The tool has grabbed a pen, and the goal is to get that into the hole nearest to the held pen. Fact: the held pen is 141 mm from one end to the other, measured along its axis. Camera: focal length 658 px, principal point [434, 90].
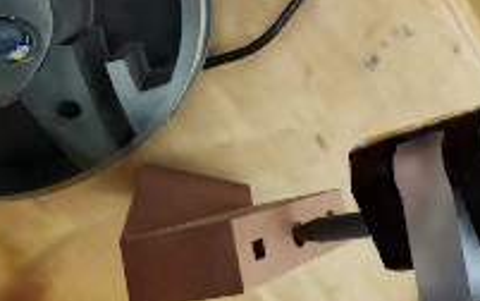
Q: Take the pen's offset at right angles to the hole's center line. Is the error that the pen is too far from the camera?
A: No
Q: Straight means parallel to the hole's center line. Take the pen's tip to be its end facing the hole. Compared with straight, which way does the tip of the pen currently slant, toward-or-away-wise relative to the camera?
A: Away from the camera
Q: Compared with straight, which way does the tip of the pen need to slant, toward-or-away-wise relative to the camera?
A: Toward the camera
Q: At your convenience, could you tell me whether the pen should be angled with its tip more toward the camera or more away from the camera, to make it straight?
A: Toward
